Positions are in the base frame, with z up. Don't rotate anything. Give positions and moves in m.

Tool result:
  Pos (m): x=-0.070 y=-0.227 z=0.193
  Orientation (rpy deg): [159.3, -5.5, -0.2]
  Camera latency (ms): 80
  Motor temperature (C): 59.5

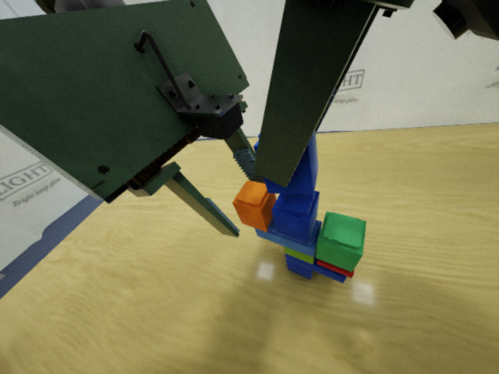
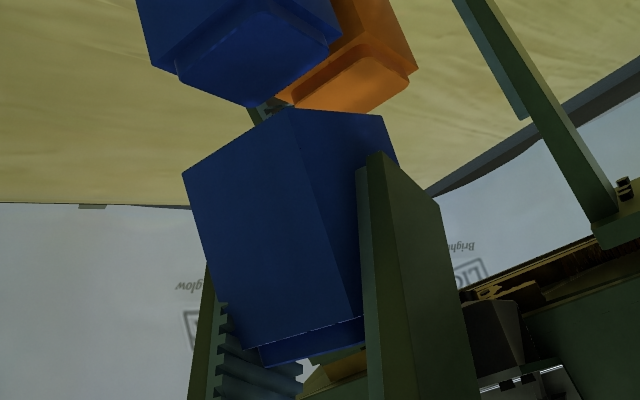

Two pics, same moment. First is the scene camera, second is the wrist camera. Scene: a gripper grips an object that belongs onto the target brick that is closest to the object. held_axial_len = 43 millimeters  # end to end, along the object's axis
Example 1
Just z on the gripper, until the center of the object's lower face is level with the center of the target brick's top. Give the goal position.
x=-0.070 y=-0.227 z=0.173

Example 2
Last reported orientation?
[159.3, -5.5, -0.2]

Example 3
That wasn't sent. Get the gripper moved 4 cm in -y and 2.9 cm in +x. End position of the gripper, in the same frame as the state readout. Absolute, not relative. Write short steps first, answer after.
Now at x=-0.070 y=-0.227 z=0.193
Move by x=0.029 y=-0.040 z=0.000
x: -0.070 + 0.029 = -0.041
y: -0.227 - 0.040 = -0.267
z: 0.193 + 0.000 = 0.193
=> x=-0.041 y=-0.267 z=0.193
